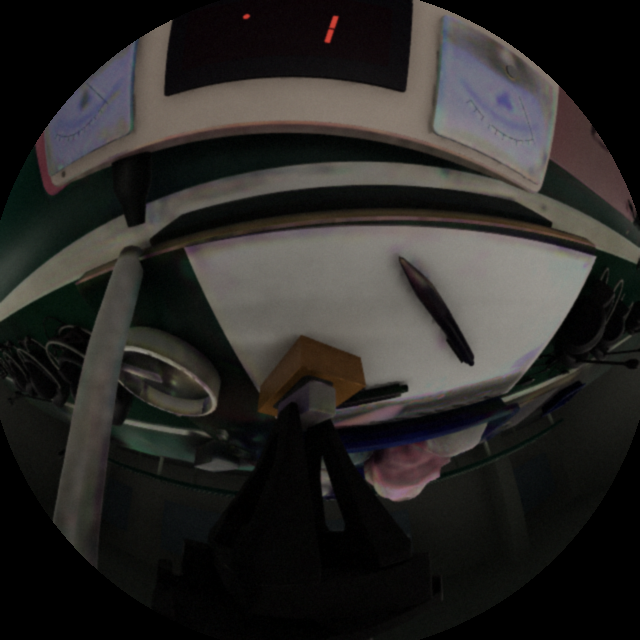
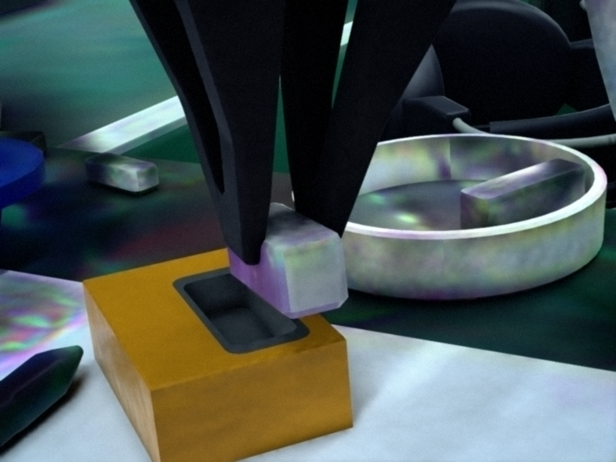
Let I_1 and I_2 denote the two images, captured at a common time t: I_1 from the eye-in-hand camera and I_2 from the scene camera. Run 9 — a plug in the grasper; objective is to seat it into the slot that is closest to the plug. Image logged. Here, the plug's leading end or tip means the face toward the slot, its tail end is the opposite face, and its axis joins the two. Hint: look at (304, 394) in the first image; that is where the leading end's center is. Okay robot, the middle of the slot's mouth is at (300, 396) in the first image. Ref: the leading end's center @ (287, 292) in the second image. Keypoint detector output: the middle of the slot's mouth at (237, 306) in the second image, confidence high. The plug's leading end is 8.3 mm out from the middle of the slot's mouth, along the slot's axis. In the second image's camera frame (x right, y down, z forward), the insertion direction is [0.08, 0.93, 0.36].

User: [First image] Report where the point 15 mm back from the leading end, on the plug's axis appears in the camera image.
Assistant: (303, 421)
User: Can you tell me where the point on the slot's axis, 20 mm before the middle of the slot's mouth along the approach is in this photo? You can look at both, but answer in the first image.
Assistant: (300, 427)
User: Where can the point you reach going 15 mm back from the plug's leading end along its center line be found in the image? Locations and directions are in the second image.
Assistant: (278, 226)
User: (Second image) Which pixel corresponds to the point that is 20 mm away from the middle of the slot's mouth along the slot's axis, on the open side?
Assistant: (228, 225)
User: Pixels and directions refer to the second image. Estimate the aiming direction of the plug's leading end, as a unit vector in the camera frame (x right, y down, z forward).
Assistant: [0.12, 0.96, 0.26]
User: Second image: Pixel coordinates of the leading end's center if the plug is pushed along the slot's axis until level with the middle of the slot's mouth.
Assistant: (290, 327)
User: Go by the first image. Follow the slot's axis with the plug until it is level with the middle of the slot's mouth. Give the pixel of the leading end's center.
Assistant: (304, 381)
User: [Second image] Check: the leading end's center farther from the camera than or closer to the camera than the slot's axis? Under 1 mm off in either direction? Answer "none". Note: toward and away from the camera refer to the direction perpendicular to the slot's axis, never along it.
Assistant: Closer
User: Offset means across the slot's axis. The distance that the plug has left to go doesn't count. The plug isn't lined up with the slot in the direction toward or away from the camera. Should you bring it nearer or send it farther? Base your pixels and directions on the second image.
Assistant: Farther
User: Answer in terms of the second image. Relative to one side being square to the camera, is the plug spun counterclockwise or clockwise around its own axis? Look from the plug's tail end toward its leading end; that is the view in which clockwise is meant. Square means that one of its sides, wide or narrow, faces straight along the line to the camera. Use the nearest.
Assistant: Counterclockwise
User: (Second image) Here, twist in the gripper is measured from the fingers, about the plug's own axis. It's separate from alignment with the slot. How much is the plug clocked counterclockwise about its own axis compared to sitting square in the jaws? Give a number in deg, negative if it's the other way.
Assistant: -1
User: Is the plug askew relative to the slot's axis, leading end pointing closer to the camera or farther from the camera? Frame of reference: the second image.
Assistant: Closer
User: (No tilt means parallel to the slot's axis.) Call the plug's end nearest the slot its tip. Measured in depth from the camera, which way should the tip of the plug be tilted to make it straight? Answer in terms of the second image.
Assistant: Away from the camera
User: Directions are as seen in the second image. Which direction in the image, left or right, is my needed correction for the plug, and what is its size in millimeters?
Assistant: Left, 11.4 mm
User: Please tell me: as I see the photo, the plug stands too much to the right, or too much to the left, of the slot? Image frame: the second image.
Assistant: Too much to the right
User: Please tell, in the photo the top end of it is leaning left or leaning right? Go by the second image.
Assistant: left
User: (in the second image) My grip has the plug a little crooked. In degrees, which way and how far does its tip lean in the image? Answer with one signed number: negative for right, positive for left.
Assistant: -2°
